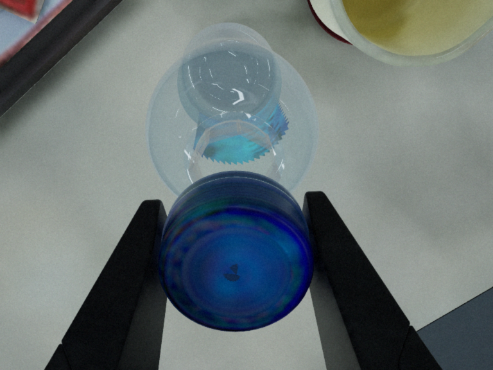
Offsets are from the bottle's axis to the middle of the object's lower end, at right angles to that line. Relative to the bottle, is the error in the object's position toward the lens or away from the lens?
Away from the lens
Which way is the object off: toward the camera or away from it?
Away from the camera, 1.9 mm.
